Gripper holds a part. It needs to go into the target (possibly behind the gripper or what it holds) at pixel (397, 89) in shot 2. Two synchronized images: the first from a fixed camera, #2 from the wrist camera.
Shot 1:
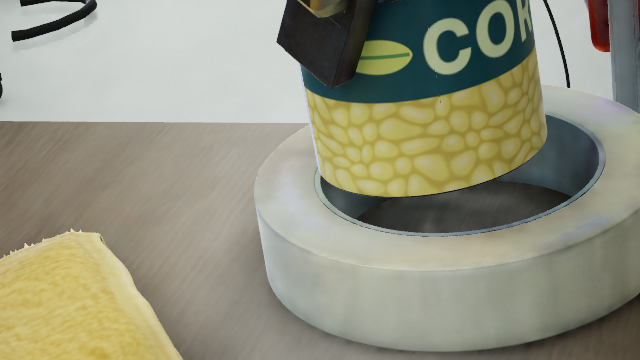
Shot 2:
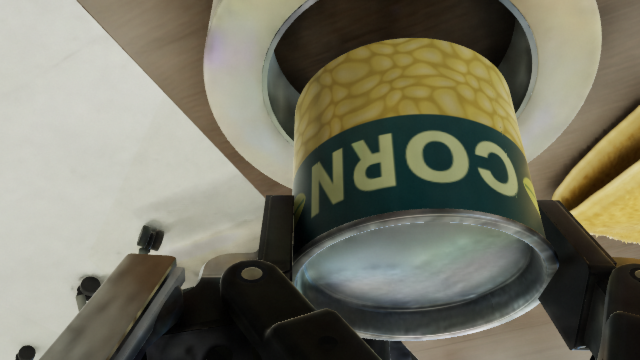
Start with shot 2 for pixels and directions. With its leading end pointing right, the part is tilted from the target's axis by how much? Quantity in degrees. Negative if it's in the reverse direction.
1

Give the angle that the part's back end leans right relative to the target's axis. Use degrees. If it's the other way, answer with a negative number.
-1

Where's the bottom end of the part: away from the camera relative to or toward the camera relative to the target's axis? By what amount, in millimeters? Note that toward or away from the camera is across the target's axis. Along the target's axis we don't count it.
away, 7.9 mm

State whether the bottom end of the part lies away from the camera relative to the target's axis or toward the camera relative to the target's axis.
away

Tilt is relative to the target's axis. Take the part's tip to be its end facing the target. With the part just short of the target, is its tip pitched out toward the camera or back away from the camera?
Out toward the camera

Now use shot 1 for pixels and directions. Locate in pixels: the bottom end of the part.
(432, 148)

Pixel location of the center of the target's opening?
(458, 165)

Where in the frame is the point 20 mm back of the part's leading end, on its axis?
(420, 81)

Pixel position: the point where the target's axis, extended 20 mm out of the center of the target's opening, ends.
(451, 99)

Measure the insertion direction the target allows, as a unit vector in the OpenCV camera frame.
[0.12, 0.89, 0.44]

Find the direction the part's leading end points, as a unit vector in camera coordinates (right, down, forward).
[0.17, 0.90, 0.39]

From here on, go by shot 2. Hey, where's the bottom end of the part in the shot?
(401, 118)

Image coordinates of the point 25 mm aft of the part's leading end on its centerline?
(408, 186)

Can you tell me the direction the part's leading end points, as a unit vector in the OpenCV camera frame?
[0.00, -0.80, 0.59]

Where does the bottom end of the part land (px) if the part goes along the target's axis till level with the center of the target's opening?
(400, 109)

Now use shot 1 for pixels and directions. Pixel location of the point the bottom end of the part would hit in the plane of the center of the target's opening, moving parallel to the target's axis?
(433, 161)

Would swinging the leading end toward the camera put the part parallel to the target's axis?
no
